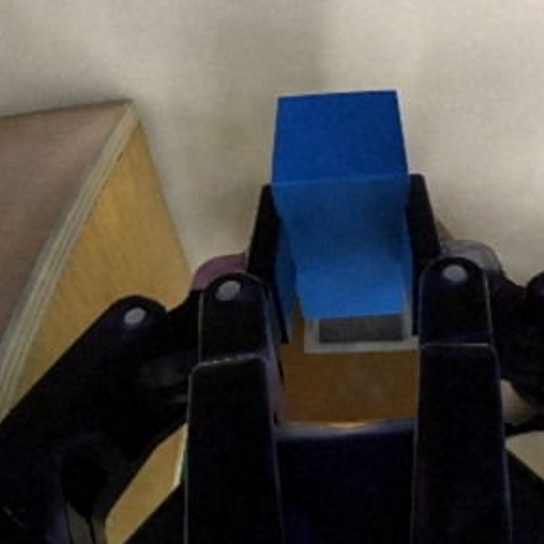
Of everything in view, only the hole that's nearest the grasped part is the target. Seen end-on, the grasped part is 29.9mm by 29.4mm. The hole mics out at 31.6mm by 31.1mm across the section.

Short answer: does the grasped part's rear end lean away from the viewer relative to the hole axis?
yes
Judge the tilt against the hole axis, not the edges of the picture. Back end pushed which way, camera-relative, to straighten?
Toward the camera.
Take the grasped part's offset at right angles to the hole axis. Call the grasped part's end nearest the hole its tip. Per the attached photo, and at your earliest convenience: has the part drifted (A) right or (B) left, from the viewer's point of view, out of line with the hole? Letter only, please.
B
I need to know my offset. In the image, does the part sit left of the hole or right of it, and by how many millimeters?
Left of it, 2 mm
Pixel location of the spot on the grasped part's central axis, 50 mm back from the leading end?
[340, 161]
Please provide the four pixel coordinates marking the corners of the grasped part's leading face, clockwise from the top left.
[304, 239], [393, 234], [402, 314], [304, 320]
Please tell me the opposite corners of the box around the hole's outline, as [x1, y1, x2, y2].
[313, 258, 407, 344]
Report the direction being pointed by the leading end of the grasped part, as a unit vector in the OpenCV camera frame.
[0.01, 0.53, 0.85]
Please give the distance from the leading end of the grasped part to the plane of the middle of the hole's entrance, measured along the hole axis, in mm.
18 mm
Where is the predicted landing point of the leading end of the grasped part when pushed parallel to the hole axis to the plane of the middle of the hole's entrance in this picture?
[352, 301]
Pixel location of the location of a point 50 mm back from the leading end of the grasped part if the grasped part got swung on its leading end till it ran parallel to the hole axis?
[344, 172]
